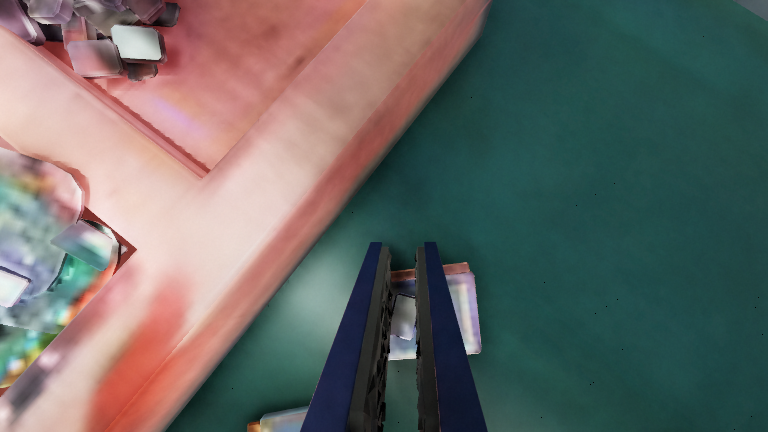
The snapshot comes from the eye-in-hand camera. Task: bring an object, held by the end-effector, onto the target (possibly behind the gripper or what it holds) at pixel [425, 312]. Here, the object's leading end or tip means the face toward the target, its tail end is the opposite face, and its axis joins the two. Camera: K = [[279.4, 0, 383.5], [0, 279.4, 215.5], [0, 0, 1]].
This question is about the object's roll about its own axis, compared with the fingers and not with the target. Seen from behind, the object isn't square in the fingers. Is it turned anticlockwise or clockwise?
clockwise

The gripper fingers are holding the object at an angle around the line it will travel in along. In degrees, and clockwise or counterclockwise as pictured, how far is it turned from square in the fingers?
14 degrees, clockwise

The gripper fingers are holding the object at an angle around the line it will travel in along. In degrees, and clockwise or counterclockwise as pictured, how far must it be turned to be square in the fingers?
14 degrees, counterclockwise

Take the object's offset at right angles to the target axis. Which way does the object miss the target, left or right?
left
